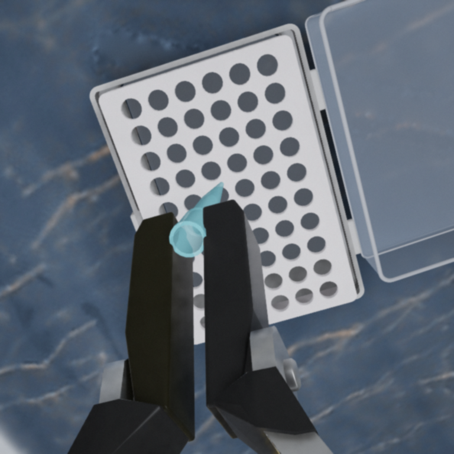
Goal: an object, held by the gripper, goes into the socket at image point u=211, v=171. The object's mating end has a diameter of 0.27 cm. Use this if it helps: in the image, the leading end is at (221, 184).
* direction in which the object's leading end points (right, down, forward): [0.11, -0.27, 0.96]
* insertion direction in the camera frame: [-0.01, -0.33, 0.95]
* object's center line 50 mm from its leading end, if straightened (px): (221, 228)
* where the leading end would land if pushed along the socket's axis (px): (221, 176)
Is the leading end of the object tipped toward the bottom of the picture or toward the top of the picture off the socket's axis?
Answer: down
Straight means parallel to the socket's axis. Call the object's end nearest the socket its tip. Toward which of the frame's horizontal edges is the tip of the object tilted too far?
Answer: Toward the bottom edge
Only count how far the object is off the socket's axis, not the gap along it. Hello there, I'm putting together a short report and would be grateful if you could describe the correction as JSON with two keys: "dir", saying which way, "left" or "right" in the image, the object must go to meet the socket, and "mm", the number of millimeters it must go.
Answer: {"dir": "left", "mm": 4.2}
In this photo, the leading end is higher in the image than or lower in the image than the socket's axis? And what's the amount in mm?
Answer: lower, 2.0 mm
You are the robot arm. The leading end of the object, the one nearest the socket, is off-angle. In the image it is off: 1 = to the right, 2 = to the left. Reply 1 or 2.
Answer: 1
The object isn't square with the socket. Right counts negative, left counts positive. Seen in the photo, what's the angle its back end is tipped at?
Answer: 7°
